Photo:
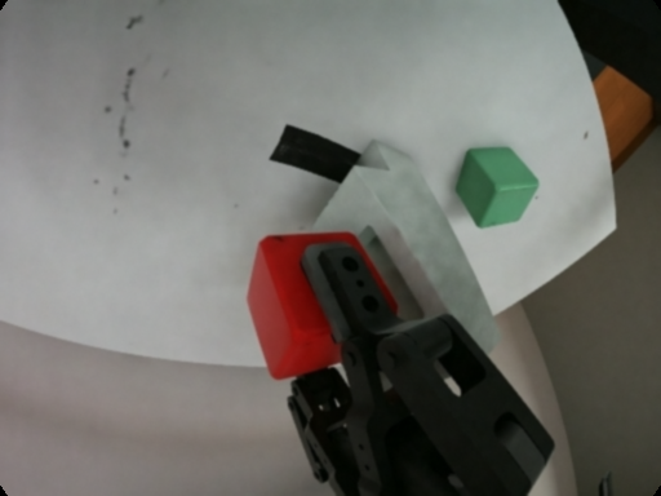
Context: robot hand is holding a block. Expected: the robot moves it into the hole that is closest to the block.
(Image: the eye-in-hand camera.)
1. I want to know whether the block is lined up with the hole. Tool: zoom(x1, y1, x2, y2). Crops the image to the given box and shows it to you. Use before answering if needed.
zoom(290, 130, 530, 370)
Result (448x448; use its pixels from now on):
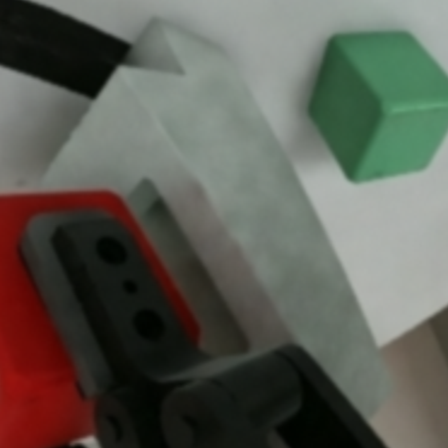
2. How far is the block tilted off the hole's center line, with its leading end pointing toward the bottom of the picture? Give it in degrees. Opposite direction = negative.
+5
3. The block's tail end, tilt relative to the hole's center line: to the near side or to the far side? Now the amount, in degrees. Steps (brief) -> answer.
If it were straight, the block would be seen about 48° from end-on
It's seen about 55° from end-on
Its tail end leans 55 - 48 = 7° to the far side, so its leading end points to the near side
Answer: 7° to the far side
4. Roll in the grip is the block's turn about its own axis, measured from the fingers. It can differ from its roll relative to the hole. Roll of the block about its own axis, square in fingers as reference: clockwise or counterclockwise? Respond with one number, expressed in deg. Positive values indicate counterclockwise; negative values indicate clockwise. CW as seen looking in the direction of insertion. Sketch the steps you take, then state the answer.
Across its leading end, its midline runs from (87, 246) to (163, 389)
Square in the fingers, that would run from (90, 240) to (157, 393)
So it's rolled about 7° counterclockwise
Answer: +7
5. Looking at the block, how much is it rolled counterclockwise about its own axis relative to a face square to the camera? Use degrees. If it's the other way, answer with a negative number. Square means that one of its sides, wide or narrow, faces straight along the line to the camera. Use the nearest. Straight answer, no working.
+28
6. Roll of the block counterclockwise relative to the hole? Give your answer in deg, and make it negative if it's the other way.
+8
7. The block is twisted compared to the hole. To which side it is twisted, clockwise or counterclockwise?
Counterclockwise
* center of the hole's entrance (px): (139, 308)
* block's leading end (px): (122, 313)
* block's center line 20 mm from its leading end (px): (57, 326)
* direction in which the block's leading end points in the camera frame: [0.86, -0.07, 0.51]
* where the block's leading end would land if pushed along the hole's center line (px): (140, 307)
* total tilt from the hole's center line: 9°
